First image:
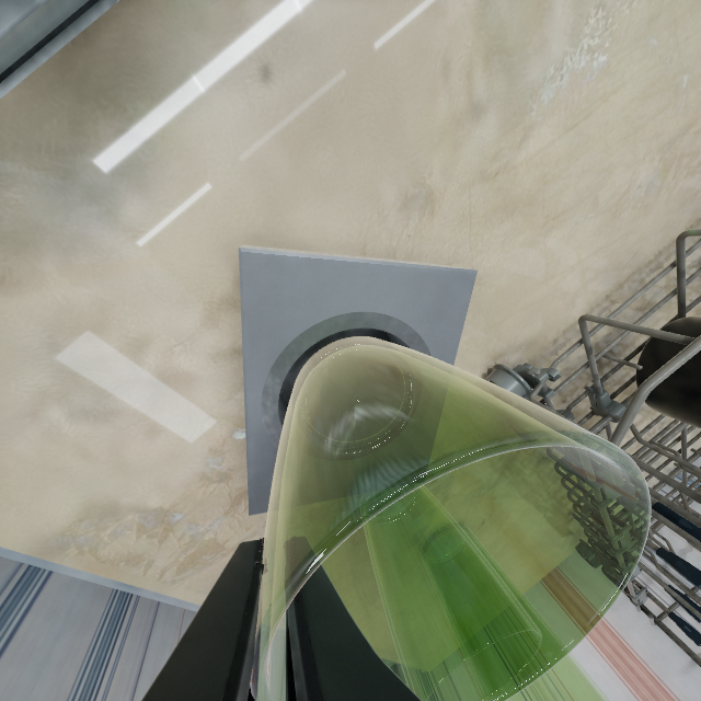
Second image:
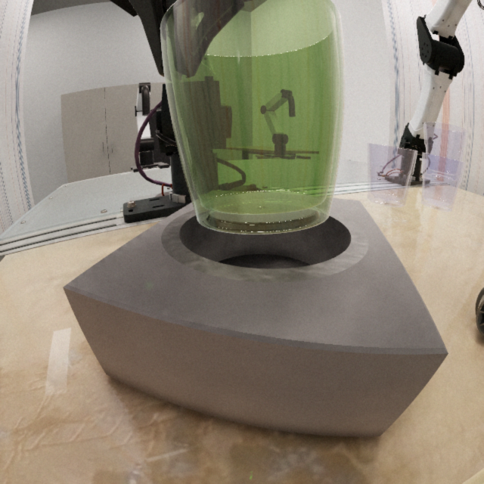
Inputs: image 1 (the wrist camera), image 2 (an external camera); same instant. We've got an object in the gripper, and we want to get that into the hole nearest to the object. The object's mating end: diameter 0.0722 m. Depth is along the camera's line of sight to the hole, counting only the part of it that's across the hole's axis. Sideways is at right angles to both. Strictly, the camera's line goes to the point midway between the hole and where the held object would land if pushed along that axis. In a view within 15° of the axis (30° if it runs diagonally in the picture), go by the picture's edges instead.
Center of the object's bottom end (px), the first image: [355, 395]
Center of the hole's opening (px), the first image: [355, 400]
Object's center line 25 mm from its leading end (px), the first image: [371, 423]
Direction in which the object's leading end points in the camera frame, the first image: [-0.25, -0.31, 0.92]
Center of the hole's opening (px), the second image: [265, 225]
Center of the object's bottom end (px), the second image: [263, 214]
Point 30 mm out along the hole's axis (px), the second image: [266, 159]
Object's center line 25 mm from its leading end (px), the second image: [260, 161]
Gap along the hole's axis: 3.5 mm
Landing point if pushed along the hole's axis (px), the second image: [262, 221]
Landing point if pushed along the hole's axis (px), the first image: [352, 392]
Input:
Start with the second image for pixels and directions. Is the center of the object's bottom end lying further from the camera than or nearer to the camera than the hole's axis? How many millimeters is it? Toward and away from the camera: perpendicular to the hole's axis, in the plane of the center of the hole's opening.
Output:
5.3 mm further
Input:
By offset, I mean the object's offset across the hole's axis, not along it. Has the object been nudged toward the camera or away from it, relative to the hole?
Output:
Away from it
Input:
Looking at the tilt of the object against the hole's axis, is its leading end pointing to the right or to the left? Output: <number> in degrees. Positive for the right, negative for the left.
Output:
+3
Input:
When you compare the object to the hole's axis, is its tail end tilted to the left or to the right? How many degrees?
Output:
3° left
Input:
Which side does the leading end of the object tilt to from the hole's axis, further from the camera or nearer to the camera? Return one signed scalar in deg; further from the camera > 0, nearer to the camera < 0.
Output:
-3
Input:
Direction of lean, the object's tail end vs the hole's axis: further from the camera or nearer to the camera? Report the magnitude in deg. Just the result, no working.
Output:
3° further
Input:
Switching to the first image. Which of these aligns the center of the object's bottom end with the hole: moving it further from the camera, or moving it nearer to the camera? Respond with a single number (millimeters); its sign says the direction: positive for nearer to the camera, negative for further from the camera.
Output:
-5.3
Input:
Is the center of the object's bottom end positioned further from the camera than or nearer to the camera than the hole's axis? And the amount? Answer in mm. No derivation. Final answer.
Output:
5.3 mm nearer
